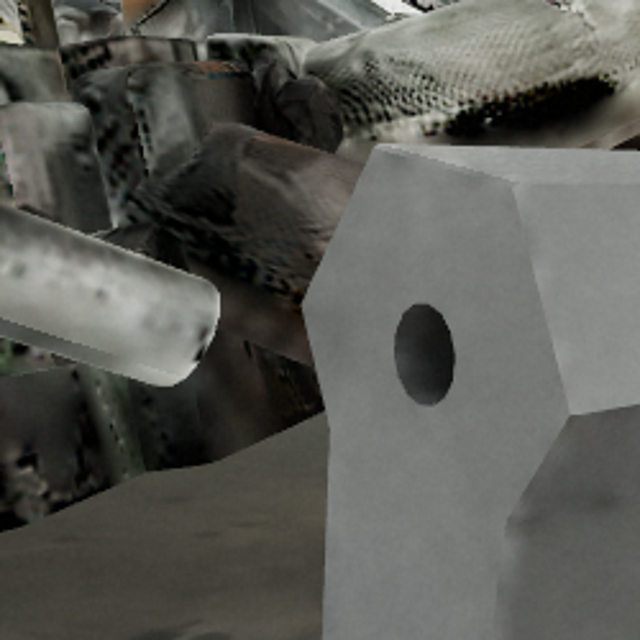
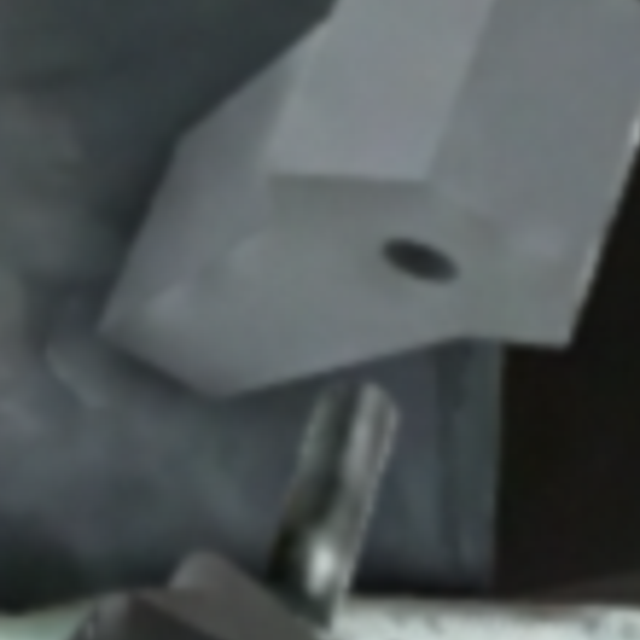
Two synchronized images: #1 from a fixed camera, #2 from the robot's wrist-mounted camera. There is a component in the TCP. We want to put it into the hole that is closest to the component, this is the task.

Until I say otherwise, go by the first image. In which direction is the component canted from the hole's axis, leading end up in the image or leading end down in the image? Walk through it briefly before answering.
Leading end at x=191, y=335
10 mm back along its center line: x=49, y=286
If it were straight, that would be at x=39, y=349
The difference has a component of 62.2 px up in the image
At about 14.56 px/mm, that's 62.2 / 14.56 = 4.3 mm
Its back end leans asin(4.3 / 10) = 25° that way, so its leading end points down in the image
Answer: down
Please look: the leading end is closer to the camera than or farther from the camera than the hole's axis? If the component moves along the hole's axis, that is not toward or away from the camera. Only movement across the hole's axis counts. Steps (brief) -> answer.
The first image: leading end at x=191, y=335, hole at x=424, y=354
The second image: leading end at x=358, y=407, hole at x=420, y=261
Let g be the gap along the axis, d the offset away from the first image's camera, and s the offset downward in the first image
s ≈ -3.5 mm
In the first image it looks 15.8 mm out along the axis: 0.83 g + 0.56 d + 0.01 s = 15.8
In the second image it looks -0.4 mm across the axis (right is positive): -1.0 d - 0.09 s = -0.4
Solving: g = 18.6 mm, d = 0.7 mm
Answer: farther
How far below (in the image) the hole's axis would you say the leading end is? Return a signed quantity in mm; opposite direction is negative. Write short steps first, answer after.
Leading end at x=191, y=335, hole at x=424, y=354
Gap along the axis ≈ 18.5 mm
Pushed straight in, it lands at x=414, y=315
Its miss has a component of 40.3 px up in the image
Scale that way ≈ 11.59 px/mm
Offset = 40.3 / 11.59 = 3.5 mm
Answer: -3.5
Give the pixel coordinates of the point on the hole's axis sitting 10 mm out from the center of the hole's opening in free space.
x=312, y=368
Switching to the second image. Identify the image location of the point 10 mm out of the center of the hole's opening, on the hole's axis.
x=387, y=345
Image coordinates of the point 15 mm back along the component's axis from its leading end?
x=324, y=517
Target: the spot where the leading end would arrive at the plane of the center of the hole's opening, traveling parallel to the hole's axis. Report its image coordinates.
x=421, y=247
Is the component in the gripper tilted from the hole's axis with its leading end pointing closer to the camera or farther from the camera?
farther
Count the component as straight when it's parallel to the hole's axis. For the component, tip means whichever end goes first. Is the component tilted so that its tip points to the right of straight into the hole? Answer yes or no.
no
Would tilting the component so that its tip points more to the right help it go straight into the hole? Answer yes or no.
yes
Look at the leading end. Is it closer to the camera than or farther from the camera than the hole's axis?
closer
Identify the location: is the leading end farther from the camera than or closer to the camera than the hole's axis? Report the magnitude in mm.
3.5 mm closer
